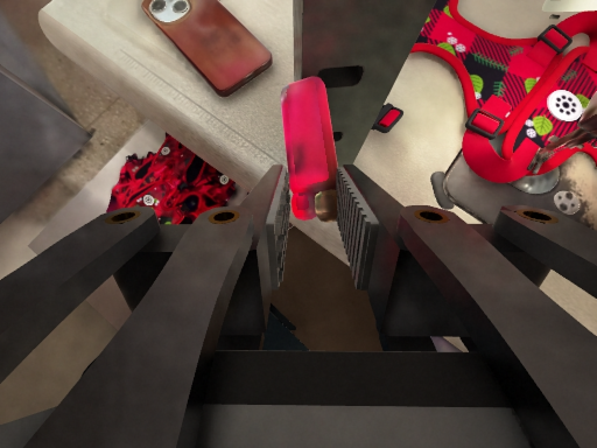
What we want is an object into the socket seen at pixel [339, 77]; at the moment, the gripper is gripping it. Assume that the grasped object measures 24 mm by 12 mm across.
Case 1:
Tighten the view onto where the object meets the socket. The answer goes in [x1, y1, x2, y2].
[170, 0, 440, 270]
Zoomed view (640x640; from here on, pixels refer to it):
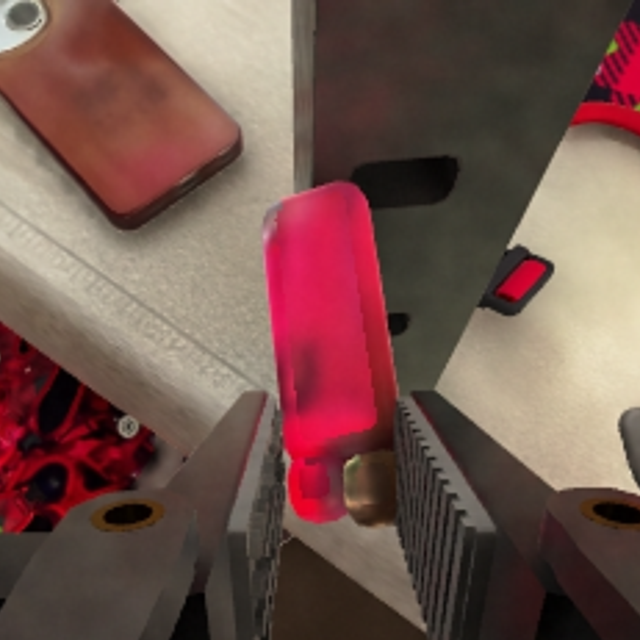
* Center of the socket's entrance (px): (402, 184)
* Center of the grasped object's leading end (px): (313, 203)
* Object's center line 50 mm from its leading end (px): (340, 411)
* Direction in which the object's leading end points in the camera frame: [-0.11, -0.97, 0.20]
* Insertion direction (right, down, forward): [-0.11, -0.97, 0.21]
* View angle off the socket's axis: 47.2°
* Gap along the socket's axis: 5.5 mm
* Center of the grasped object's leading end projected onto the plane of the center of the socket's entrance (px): (310, 182)
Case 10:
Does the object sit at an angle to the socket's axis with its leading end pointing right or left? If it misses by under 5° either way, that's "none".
none
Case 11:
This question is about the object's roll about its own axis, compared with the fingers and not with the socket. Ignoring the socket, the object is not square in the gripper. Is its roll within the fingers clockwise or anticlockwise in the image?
Anticlockwise
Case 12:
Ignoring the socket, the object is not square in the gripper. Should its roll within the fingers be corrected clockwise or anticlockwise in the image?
Clockwise
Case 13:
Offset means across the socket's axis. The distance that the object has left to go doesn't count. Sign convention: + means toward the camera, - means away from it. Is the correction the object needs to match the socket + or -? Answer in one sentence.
The correction is -.
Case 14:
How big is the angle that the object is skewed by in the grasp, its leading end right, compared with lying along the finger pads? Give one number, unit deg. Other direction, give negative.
-6.3
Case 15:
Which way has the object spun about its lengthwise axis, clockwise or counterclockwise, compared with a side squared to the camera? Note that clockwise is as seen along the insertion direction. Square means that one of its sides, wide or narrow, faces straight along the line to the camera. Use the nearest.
Counterclockwise
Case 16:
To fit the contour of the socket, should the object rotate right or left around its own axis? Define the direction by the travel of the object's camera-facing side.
Right
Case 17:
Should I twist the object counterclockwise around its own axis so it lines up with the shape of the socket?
No
